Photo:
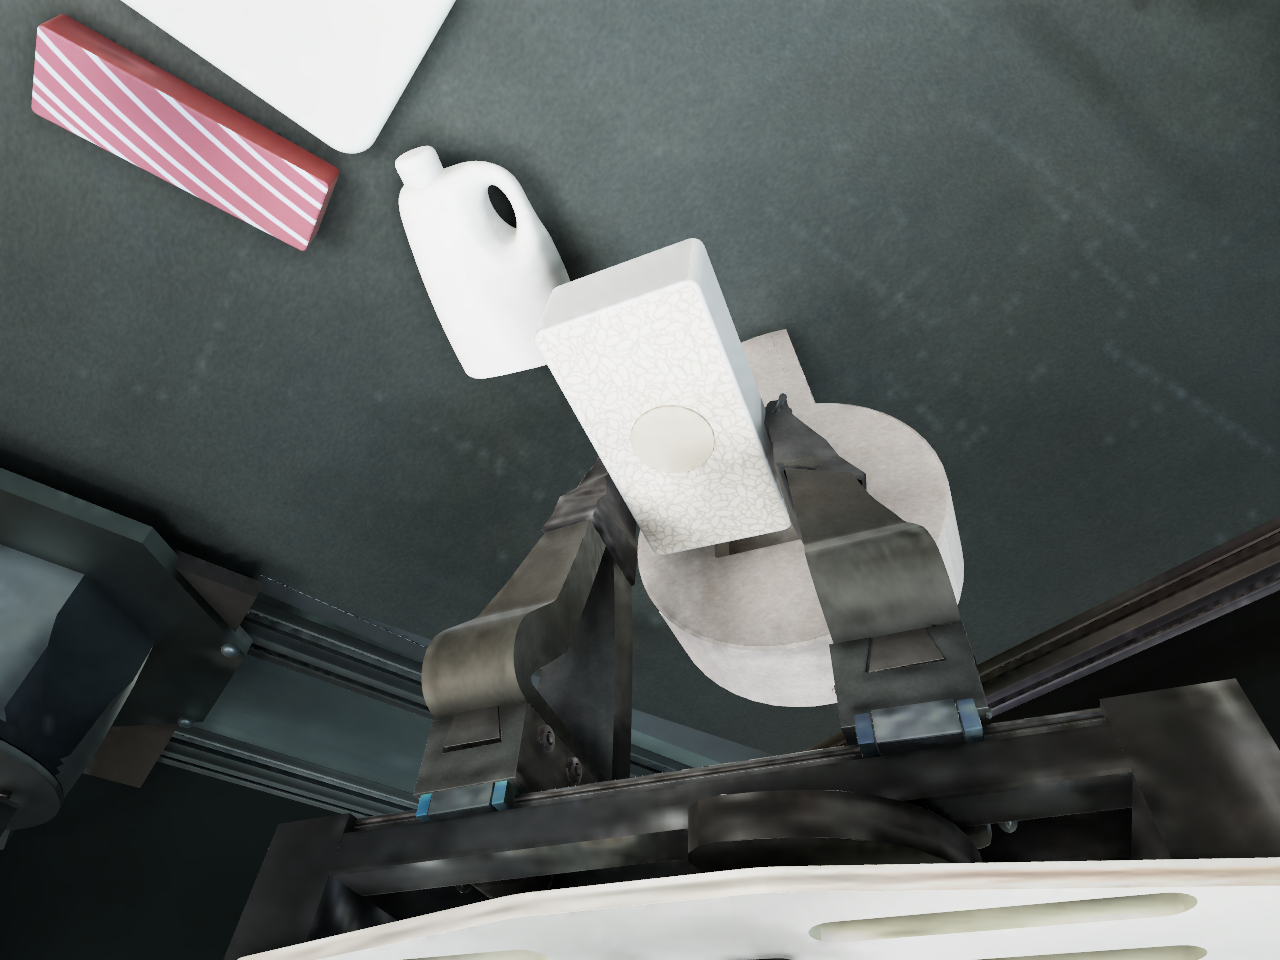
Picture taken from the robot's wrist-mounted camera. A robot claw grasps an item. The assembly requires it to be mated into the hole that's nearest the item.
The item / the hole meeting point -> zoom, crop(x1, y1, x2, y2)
crop(470, 160, 960, 650)
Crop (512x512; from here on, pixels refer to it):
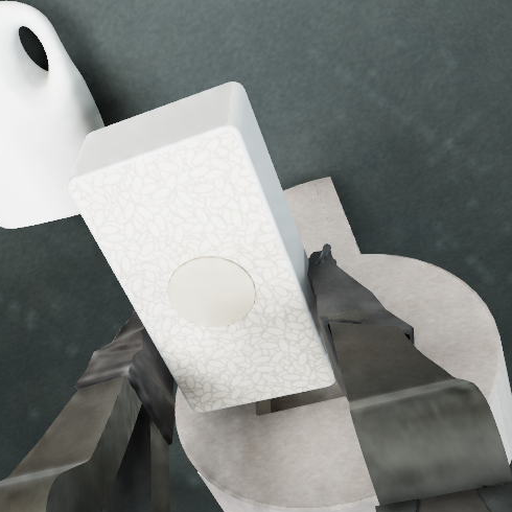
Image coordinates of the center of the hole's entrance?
(325, 366)
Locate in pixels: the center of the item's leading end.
(265, 372)
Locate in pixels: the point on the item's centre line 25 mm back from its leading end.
(231, 297)
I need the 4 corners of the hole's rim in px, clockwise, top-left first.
(254, 352), (394, 317), (407, 382), (255, 416)
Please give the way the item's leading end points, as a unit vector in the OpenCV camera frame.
[0.38, 0.72, 0.58]
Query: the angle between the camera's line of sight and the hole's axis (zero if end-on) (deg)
43
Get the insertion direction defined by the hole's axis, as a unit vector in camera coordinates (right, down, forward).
[0.39, 0.66, 0.64]
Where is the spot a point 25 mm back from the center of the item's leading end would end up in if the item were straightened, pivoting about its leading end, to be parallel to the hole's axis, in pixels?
(230, 303)
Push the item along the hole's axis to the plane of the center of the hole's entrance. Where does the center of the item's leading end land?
(279, 400)
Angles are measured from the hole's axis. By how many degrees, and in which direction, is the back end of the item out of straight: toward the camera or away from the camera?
5°, away from the camera
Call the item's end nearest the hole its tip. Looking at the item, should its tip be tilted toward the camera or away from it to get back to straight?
away
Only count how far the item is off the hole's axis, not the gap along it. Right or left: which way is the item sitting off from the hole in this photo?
left
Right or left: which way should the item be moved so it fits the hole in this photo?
right
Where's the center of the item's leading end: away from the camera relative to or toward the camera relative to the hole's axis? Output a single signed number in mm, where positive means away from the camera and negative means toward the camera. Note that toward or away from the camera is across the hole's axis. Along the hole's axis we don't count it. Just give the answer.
-4.2
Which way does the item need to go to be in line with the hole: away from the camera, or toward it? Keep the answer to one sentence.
It needs to go away from the camera.
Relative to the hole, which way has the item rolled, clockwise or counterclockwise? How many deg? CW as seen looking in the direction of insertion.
1 degree clockwise
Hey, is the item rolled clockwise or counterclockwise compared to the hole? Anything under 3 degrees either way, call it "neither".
neither
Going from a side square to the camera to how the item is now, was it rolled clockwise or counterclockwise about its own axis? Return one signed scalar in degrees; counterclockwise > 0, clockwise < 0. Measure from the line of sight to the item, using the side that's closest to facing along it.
-18
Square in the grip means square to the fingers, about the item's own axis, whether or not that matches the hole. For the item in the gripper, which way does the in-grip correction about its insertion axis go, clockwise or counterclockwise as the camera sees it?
counterclockwise
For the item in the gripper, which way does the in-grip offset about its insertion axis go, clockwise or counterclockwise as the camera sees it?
clockwise
